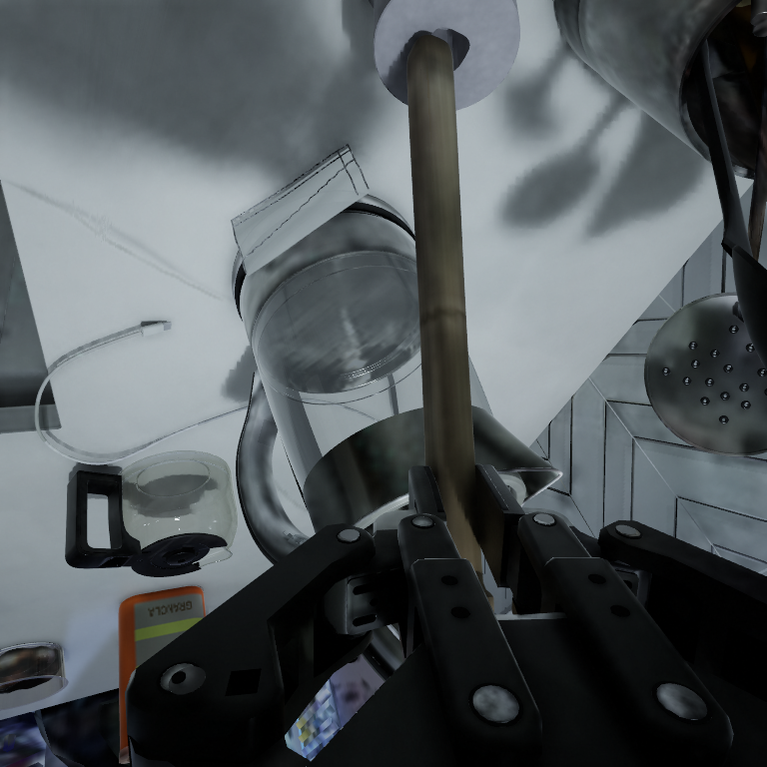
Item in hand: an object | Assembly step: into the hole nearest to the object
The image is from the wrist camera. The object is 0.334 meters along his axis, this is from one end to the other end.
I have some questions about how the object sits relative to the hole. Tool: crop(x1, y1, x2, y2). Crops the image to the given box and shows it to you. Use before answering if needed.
crop(300, 30, 520, 250)
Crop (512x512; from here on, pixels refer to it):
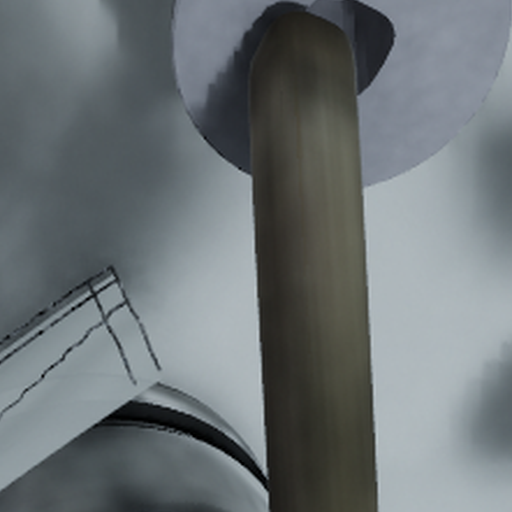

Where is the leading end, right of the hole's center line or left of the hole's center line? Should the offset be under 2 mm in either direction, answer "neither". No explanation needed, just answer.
left

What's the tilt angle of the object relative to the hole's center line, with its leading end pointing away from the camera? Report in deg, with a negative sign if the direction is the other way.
-1.2

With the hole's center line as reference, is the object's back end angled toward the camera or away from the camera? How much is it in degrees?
away, 1.2 degrees

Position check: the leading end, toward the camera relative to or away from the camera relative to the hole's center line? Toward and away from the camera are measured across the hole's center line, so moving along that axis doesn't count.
toward

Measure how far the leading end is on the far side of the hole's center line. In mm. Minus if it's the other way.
-4
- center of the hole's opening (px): x=339, y=48
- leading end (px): x=300, y=50
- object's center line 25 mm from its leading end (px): x=304, y=142
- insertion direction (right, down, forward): [0.00, -0.93, 0.37]
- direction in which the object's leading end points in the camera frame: [0.00, -0.94, 0.35]
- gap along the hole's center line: 4 mm
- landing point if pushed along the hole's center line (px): x=299, y=37
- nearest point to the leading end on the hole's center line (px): x=340, y=61
